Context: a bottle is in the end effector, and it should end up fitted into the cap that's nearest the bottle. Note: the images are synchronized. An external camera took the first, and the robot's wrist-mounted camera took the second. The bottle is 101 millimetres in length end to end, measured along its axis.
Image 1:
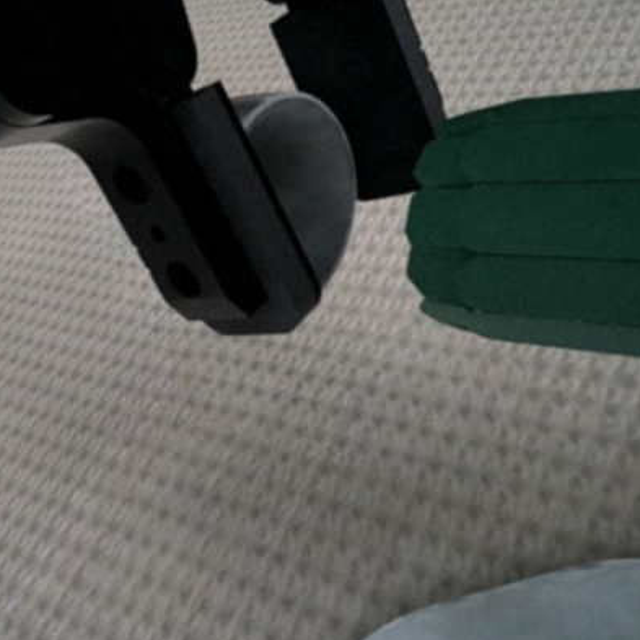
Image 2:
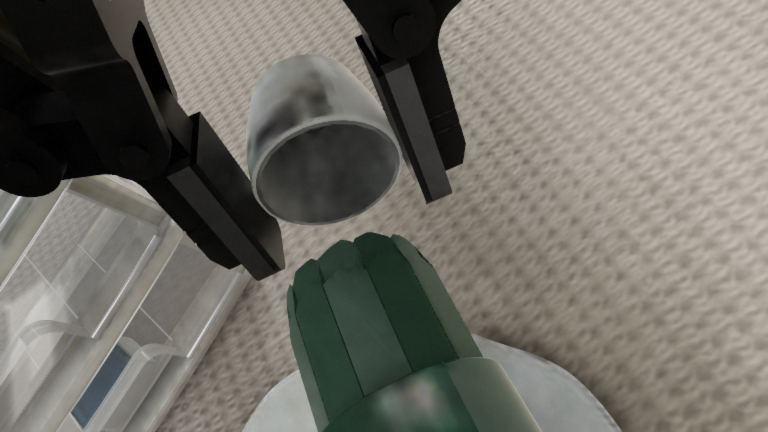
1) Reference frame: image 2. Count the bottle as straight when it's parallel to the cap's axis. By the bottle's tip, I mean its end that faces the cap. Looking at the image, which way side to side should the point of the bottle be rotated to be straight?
Right
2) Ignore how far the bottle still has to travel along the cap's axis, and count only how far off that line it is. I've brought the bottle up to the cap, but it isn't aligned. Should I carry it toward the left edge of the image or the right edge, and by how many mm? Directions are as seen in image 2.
The right edge, 1.9 mm
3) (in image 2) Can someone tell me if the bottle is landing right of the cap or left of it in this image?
It's landing left of it.
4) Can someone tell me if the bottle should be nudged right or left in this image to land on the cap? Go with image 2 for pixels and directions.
It should be nudged right.
